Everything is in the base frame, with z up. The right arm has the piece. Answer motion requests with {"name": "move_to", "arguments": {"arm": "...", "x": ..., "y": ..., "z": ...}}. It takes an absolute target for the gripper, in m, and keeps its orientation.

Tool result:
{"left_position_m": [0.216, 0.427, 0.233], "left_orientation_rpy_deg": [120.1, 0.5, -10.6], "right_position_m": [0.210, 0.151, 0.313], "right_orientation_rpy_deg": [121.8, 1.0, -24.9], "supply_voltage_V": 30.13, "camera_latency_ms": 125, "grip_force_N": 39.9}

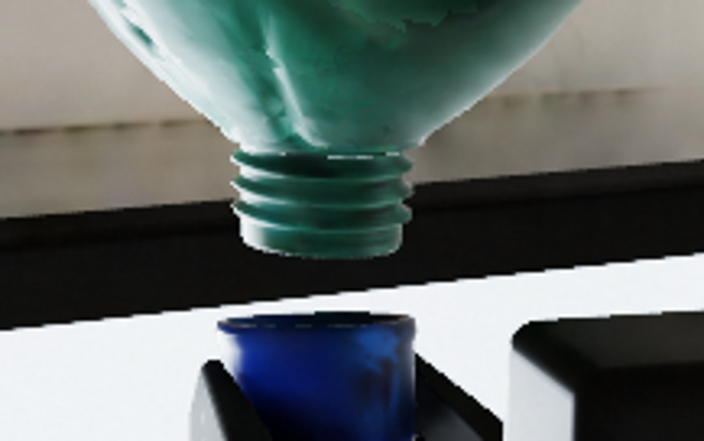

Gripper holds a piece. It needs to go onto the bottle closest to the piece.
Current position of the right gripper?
[0.210, 0.151, 0.313]
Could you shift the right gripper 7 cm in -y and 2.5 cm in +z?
{"name": "move_to", "arguments": {"arm": "right", "x": 0.210, "y": 0.081, "z": 0.338}}
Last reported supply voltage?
30.13 V
